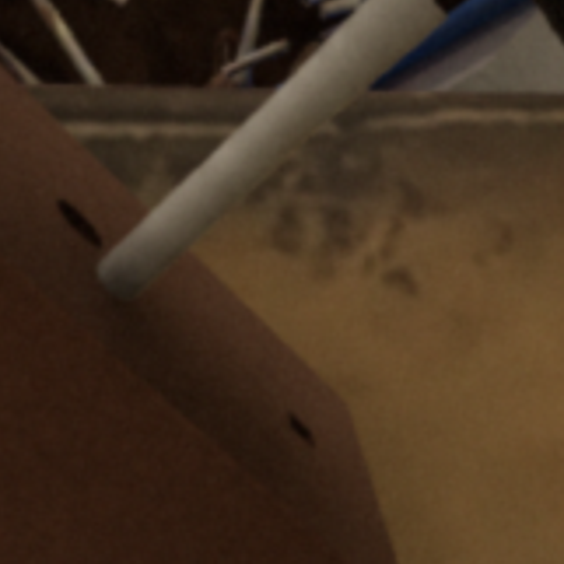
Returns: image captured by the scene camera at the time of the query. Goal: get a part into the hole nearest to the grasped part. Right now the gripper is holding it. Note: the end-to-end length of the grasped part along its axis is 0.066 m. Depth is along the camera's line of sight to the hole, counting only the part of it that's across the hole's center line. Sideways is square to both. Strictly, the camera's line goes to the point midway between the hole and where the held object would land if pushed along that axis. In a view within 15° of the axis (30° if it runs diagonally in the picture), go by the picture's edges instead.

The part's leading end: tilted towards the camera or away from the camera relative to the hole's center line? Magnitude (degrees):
away, 7°
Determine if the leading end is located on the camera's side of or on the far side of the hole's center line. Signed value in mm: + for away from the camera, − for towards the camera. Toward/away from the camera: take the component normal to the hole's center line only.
-9.7
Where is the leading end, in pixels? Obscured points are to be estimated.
(114, 283)
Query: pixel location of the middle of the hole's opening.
(80, 223)
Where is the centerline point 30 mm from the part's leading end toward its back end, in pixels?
(341, 68)
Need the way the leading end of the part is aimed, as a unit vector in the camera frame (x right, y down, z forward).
[-0.75, 0.56, 0.36]
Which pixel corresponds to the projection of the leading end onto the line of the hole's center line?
(87, 216)
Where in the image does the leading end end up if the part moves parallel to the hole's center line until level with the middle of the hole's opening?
(106, 290)
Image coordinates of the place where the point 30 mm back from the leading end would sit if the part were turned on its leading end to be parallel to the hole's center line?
(347, 67)
